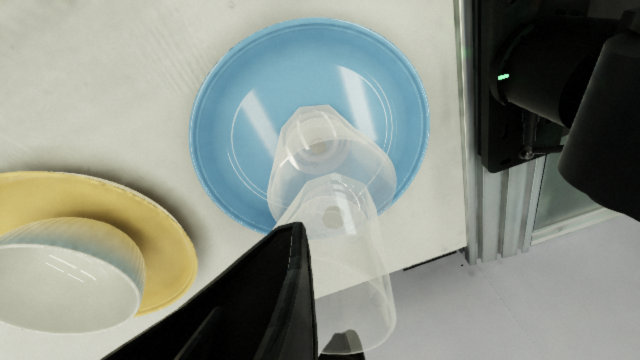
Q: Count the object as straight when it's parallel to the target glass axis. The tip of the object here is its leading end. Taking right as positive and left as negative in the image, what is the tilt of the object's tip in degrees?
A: 18°

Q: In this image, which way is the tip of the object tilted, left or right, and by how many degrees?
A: Right, 18 degrees

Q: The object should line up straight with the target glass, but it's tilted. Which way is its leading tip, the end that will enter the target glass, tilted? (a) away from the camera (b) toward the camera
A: a

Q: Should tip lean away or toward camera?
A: toward

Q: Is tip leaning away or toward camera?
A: away
